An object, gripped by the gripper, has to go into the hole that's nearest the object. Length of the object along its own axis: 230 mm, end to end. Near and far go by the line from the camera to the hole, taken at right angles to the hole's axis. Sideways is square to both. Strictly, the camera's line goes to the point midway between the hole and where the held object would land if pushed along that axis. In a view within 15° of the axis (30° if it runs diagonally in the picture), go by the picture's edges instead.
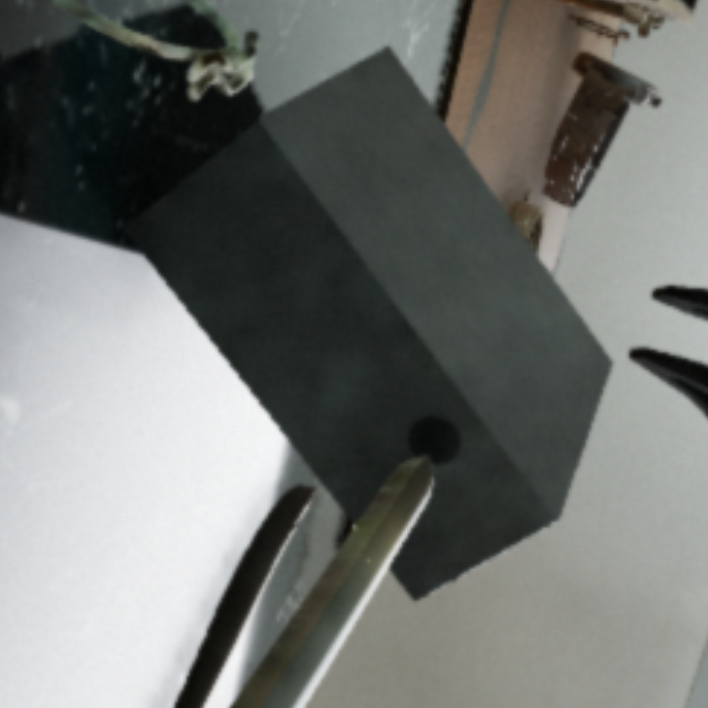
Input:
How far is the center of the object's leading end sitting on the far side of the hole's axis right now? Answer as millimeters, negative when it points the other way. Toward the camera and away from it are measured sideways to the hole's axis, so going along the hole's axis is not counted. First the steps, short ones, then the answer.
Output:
Leading end at (427, 458), hole at (434, 440)
Gap along the axis ≈ 1.7 mm
Pushed straight in, it lands at (430, 453)
Its miss has a component of 12.6 px away from the camera
Scale that way ≈ 7.6 px/mm
Offset = 12.6 / 7.6 = 1.7 mm
Final answer: 1.7
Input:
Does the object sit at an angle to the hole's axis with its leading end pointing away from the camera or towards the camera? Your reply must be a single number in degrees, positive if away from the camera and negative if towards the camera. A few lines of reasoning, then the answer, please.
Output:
Leading end at (427, 458)
30 mm back along its center line: (360, 567)
If it were straight, that would be at (356, 579)
The difference has a component of 12.9 px towards the camera
At about 8.63 px/mm, that's 12.9 / 8.63 = 1.5 mm
Its rear end leans asin(1.5 / 30) = 3° that way, so its leading end points away from the camera
Final answer: 3
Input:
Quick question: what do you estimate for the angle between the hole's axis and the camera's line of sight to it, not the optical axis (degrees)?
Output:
26
